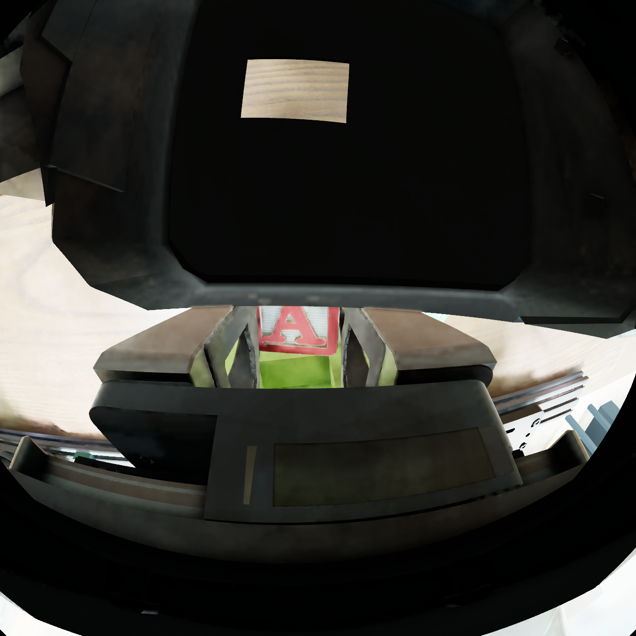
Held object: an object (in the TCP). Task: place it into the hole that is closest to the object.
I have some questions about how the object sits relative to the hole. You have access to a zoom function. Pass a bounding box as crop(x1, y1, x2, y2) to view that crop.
crop(190, 240, 420, 470)
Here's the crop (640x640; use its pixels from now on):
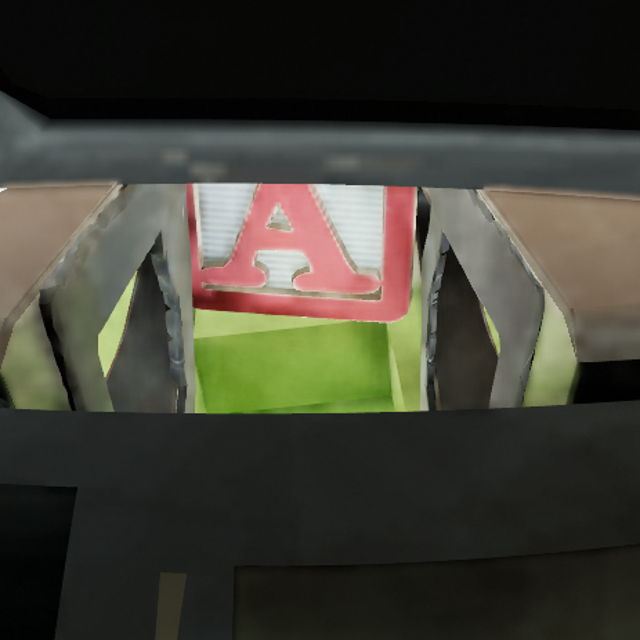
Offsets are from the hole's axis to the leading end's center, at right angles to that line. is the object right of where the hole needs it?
yes
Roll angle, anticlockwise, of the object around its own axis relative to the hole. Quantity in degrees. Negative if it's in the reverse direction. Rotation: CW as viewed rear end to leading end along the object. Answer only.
-10
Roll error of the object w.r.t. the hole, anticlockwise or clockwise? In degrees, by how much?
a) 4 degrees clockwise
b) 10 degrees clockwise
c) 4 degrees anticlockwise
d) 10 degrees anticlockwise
b
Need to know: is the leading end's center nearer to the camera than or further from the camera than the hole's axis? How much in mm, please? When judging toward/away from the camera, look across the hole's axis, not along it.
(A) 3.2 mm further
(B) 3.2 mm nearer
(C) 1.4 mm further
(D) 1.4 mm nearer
C
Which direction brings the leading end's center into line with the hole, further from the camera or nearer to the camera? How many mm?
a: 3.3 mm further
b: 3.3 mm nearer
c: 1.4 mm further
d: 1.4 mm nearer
d
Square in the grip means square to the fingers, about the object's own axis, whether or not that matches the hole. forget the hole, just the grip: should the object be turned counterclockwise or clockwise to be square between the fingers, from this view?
counterclockwise
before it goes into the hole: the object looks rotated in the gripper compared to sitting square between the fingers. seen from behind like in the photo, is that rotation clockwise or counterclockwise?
clockwise
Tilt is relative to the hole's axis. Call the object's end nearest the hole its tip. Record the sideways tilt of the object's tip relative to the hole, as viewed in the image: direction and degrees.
Left, 5°
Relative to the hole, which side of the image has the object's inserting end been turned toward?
Left
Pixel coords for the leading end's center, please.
(308, 255)
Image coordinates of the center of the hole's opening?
(290, 394)
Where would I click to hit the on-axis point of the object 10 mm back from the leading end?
(307, 192)
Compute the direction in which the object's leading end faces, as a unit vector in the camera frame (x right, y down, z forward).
[-0.01, 0.87, 0.49]
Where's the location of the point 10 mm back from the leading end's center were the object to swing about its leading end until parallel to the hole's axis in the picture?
(300, 193)
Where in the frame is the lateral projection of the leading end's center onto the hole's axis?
(269, 266)
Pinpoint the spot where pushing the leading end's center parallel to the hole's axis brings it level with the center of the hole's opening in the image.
(324, 384)
